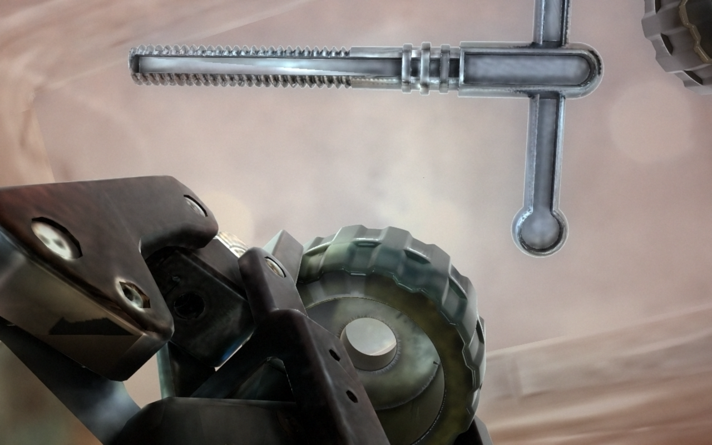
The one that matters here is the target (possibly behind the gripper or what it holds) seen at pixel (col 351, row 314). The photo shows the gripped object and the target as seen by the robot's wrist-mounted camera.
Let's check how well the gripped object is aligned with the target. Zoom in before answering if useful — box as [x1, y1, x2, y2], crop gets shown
[240, 85, 600, 445]
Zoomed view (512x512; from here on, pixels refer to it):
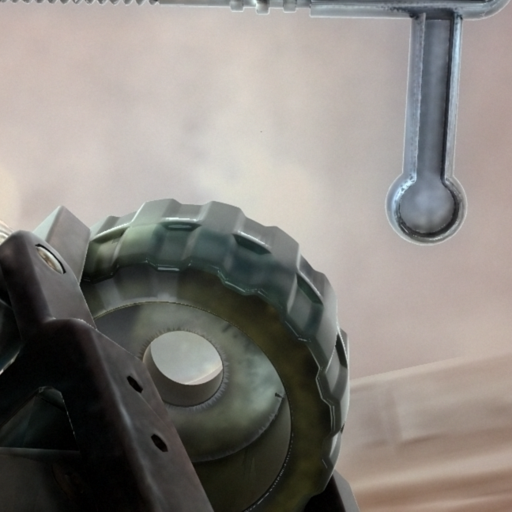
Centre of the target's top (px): [158, 326]
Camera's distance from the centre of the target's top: 20.1 cm
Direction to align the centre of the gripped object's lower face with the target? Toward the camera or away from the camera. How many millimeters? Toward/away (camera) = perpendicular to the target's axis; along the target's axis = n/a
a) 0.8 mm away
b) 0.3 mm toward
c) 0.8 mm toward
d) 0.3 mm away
c
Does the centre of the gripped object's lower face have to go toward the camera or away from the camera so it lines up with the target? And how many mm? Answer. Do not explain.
0.8 mm toward
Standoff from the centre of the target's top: 5.8 mm
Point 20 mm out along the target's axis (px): [149, 362]
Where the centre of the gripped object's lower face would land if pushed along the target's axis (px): [190, 337]
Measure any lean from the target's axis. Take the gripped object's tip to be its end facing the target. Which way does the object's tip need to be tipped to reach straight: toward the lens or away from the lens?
Away from the lens, by 6°.
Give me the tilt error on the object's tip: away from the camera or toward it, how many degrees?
Toward the camera, 6°
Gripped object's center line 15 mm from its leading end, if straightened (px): [185, 375]
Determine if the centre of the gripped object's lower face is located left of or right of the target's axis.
Right
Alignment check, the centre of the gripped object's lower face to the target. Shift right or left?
Left
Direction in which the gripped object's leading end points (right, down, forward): [0.16, -0.26, 0.95]
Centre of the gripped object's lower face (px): [189, 347]
